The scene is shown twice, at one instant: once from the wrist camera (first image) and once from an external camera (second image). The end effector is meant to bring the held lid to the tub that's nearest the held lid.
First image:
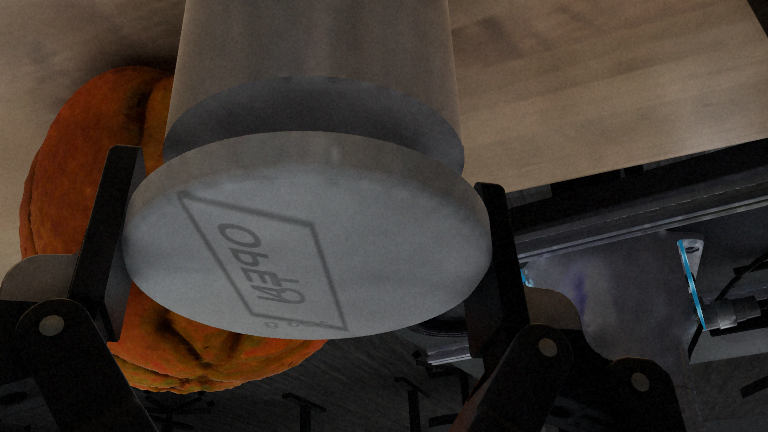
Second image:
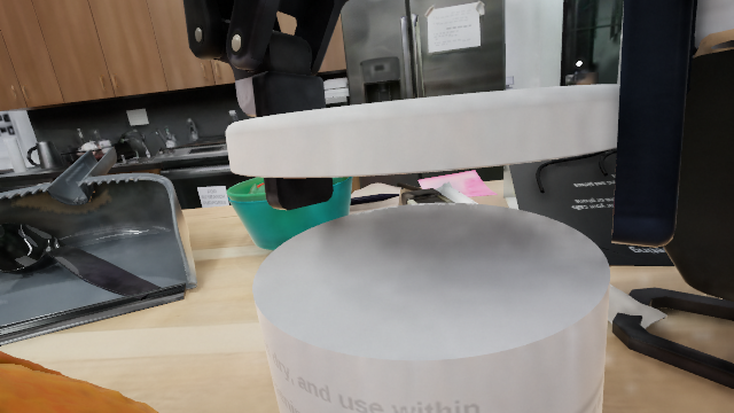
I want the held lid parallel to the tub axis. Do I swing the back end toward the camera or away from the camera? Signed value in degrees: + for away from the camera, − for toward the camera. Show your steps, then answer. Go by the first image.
If it were straight, the held lid would be seen about 64° from end-on
It's seen about 61° from end-on
Its back end leans 64 - 61 = 3° toward the camera, so its leading end points away from the camera
So: 3
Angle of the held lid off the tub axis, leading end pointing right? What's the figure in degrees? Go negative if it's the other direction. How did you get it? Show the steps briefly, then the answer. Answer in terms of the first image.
Leading end at (312, 241)
10 mm back along its center line: (312, 281)
If it were straight, that would be at (312, 282)
The difference has a component of 0.3 px left
At about 4.6 px/mm, that's 0.3 / 4.6 = 0.1 mm
Its back end leans asin(0.1 / 10) = 1° that way, so its leading end points right
So: 1
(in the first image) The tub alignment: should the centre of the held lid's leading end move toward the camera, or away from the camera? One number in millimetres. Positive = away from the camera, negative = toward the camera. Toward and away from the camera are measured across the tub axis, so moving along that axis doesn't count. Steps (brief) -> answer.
The first image: leading end at (312, 241), tub at (317, 172)
The second image: leading end at (416, 150), tub at (416, 248)
Let g be the gap along the axis, d the offset away from the first image's camera, and s the offset to the right in the first image
s ≈ -0.8 mm
In the first image it looks 15.6 mm out along the axis: 0.85 g + 0.53 d = 15.6
In the second image it looks 22.0 mm out along the axis: 0.92 g - 0.35 d - 0.17 s = 22.0
Solving: g = 21.7 mm, d = -5.4 mm
So: 5.4
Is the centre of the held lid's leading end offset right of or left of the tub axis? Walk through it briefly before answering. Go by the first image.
Leading end at (312, 241), tub at (317, 172)
Gap along the axis ≈ 21.7 mm
Pushed straight on, it lands at (314, 160)
Its miss has a component of 3.1 px left
Scale that way ≈ 4.09 px/mm
Offset = 3.1 / 4.09 = 0.8 mm
So: left
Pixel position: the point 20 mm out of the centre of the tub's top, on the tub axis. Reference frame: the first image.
(316, 244)
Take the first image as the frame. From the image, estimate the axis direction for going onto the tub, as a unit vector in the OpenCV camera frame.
[-0.04, -0.88, 0.47]
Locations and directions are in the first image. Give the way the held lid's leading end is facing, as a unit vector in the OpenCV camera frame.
[-0.04, -0.85, 0.52]
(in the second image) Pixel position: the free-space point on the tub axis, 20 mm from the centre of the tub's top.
(409, 162)
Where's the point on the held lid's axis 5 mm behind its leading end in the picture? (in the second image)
(414, 127)
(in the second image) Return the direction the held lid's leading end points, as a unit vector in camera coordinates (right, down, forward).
[0.09, 0.97, 0.22]
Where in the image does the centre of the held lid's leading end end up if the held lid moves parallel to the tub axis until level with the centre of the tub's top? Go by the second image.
(423, 239)
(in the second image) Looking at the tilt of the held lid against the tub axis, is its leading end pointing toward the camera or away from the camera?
toward
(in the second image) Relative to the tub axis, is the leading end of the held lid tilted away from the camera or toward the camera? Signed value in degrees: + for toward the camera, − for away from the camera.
4
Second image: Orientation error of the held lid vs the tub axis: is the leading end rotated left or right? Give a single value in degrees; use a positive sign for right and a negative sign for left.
-1
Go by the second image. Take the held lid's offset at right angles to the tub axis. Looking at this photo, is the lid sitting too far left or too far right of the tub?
It's sitting too far right.
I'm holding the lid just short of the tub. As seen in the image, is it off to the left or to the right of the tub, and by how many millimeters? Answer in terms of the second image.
To the right, 1.7 mm
